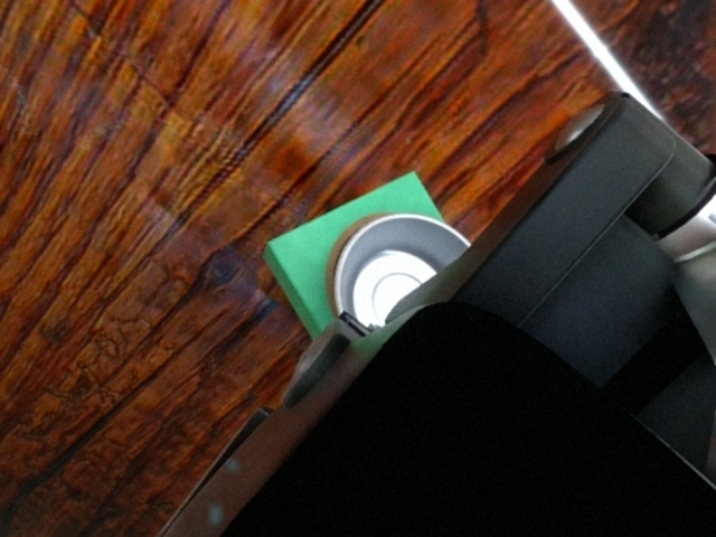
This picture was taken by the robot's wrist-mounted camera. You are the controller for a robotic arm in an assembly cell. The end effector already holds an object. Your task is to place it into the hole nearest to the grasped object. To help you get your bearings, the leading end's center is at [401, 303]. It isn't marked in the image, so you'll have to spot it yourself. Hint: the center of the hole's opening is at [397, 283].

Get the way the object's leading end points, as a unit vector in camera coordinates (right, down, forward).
[-0.29, 0.32, 0.90]

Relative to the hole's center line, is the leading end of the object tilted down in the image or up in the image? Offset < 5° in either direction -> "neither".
Down

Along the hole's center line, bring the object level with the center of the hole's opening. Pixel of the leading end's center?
[398, 304]

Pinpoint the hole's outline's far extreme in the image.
[450, 268]

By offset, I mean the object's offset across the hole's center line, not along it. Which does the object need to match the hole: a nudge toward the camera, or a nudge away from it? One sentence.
It needs a nudge away from the camera.

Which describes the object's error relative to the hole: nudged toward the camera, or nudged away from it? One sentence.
It's nudged toward the camera.
